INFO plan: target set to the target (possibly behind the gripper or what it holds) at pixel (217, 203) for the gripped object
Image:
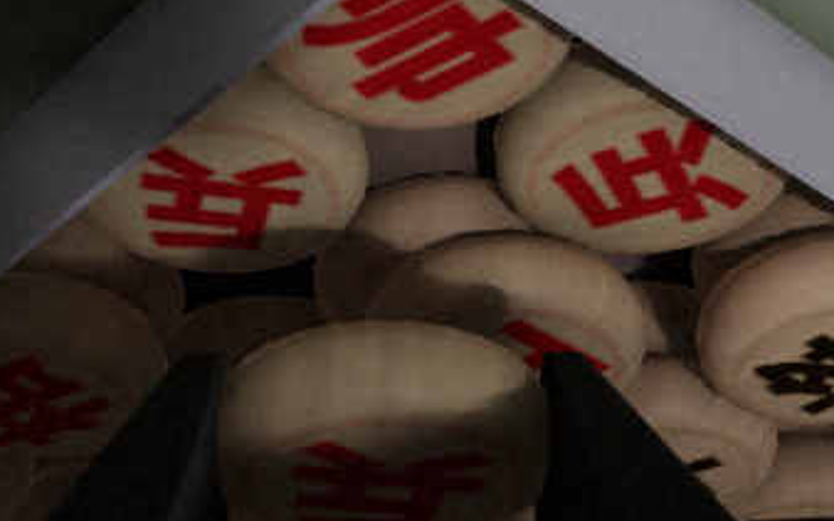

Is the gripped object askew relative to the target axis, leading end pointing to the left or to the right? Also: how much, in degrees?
0°
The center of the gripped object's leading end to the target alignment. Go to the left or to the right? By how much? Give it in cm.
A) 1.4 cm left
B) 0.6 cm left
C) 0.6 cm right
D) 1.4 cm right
A
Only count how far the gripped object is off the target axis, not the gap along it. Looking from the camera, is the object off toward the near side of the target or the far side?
Near side
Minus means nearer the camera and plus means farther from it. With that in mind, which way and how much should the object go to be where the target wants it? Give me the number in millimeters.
+4 mm
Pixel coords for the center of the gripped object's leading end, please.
(381, 393)
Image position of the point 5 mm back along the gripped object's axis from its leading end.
(382, 453)
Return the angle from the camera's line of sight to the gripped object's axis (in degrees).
61°
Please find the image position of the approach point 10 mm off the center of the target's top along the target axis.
(210, 299)
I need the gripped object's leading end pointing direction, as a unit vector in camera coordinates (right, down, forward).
[-0.01, -0.75, 0.66]
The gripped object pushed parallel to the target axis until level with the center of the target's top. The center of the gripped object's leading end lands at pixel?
(378, 177)
